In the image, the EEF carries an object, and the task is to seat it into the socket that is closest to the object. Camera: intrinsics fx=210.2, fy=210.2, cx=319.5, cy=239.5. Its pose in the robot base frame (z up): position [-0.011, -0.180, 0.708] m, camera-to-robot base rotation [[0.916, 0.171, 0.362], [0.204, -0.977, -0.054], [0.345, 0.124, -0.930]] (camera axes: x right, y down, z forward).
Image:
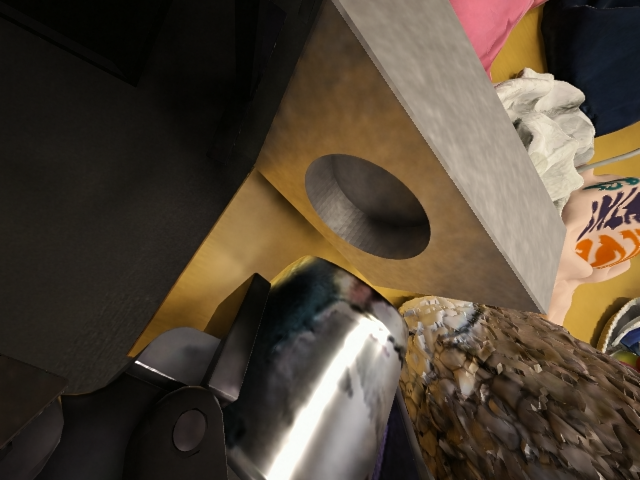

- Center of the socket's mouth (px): (358, 215)
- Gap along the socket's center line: 33 mm
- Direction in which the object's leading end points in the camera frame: [0.59, -0.74, 0.33]

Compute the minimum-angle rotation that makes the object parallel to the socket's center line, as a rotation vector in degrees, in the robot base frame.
[-1, 1, 0]
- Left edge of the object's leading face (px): (303, 257)
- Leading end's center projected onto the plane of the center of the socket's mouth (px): (383, 241)
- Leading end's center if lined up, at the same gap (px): (321, 265)

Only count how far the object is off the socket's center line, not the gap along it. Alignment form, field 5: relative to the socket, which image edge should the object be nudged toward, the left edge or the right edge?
Left edge

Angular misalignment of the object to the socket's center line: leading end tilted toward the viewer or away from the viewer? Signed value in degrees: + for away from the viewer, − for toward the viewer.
-1

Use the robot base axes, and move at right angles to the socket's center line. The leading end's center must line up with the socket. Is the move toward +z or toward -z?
-z

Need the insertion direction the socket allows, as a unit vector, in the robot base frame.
[0.54, 0.82, -0.22]
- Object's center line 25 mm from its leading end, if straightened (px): (320, 339)

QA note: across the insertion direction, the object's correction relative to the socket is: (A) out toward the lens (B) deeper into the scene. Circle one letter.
A

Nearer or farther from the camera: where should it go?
nearer
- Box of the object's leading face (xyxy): [303, 253, 410, 330]
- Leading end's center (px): (351, 292)
